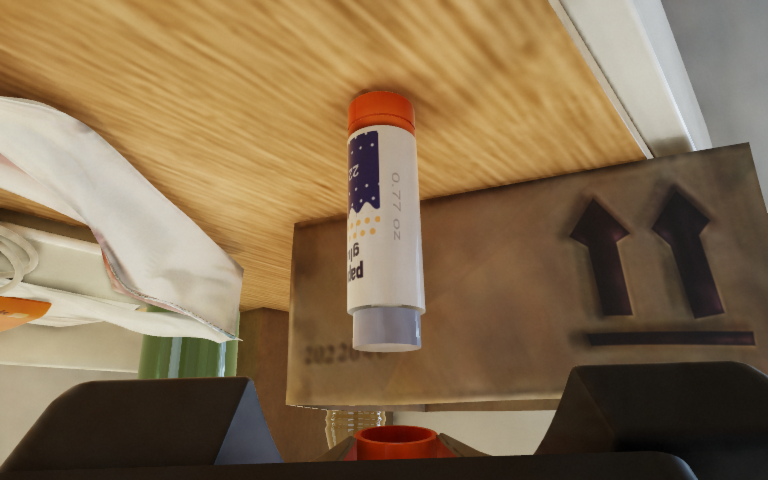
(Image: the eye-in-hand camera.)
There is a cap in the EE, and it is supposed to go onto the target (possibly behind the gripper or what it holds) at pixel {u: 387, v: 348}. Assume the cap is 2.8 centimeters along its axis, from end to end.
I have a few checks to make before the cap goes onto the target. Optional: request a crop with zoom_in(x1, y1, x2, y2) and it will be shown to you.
zoom_in(290, 310, 450, 470)
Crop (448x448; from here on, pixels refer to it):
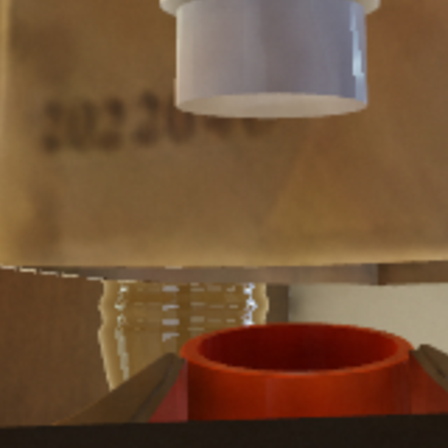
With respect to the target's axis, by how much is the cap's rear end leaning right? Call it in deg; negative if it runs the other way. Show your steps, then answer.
Leading end at (297, 346)
10 mm back along its center line: (298, 439)
If it were straight, that would be at (298, 442)
The difference has a component of 0.2 px right
At about 8.86 px/mm, that's 0.2 / 8.86 = 0.0 mm
Its rear end leans asin(0.0 / 10) = 0° that way
Answer: 0
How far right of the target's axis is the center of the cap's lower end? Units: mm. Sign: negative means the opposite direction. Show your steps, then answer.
Leading end at (297, 346), target at (271, 106)
Gap along the axis ≈ 25.8 mm
Pushed straight on, it lands at (294, 117)
Its miss has a component of 22.7 px right
Scale that way ≈ 8.51 px/mm
Offset = 22.7 / 8.51 = 2.7 mm
Answer: 2.7
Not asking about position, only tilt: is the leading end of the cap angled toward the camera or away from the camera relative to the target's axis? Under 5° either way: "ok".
Toward
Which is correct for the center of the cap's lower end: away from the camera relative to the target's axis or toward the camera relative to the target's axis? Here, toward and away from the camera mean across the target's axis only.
Away
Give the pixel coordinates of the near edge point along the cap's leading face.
(298, 375)
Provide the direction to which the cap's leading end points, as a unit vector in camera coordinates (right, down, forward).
[-0.01, -0.99, 0.17]
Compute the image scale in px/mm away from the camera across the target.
1.1
